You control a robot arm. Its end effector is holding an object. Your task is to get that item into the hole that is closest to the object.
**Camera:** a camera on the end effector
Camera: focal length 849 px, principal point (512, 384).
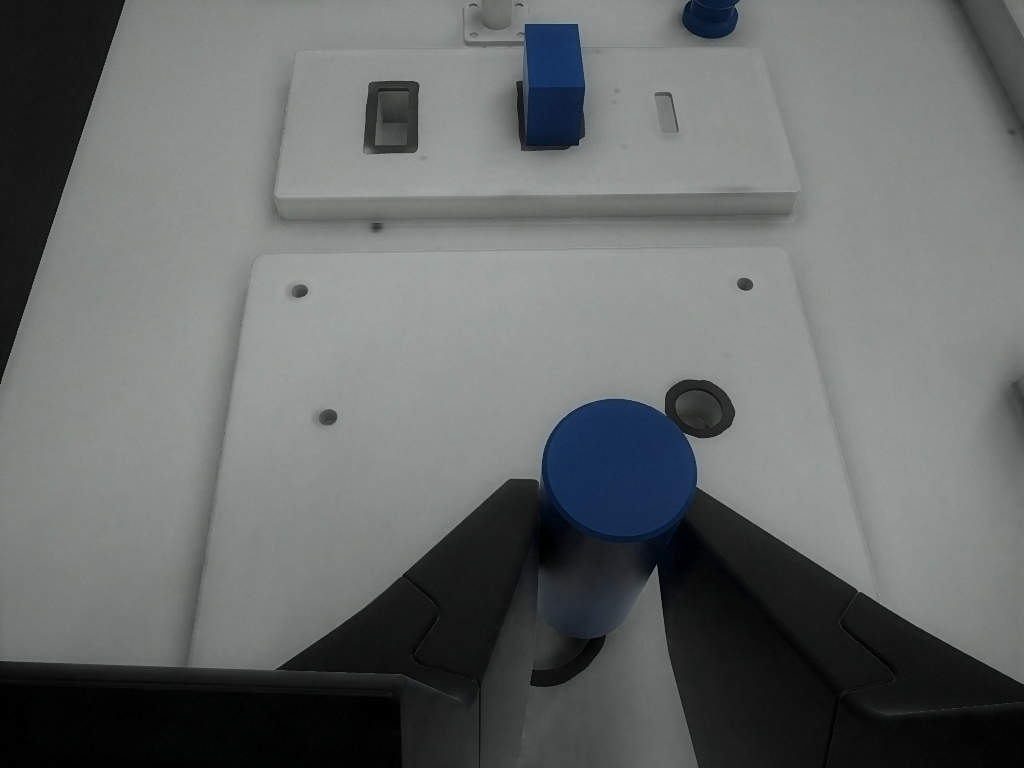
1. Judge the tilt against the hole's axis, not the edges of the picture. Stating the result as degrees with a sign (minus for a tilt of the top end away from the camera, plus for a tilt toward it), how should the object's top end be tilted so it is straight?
-4.1°
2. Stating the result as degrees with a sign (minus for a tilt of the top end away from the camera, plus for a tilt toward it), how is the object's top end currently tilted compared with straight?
+4.1°
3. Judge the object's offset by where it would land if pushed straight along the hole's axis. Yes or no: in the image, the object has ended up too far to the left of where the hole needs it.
No
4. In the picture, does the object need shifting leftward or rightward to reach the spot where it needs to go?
It needs shifting leftward.
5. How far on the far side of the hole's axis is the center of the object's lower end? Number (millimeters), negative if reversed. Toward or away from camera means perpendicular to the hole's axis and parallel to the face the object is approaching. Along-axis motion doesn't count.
3.9
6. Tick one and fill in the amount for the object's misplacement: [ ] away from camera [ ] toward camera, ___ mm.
Away from camera, 3.9 mm
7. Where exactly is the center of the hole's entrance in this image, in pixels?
(540, 615)
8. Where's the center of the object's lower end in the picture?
(583, 586)
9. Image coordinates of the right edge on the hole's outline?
(592, 629)
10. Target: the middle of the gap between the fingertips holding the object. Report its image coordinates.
(586, 518)
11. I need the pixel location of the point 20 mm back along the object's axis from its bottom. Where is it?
(594, 548)
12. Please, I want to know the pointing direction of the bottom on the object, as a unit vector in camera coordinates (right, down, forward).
[0.00, 0.46, 0.89]
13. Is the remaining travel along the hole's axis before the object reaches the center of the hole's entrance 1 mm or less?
no
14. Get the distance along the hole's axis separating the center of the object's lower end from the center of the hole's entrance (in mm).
7.5 mm
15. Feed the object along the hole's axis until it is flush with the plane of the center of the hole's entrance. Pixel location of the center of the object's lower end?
(578, 600)
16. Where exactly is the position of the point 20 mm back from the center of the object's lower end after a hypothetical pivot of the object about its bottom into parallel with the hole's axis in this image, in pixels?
(596, 538)
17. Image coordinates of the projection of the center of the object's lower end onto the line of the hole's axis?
(542, 601)
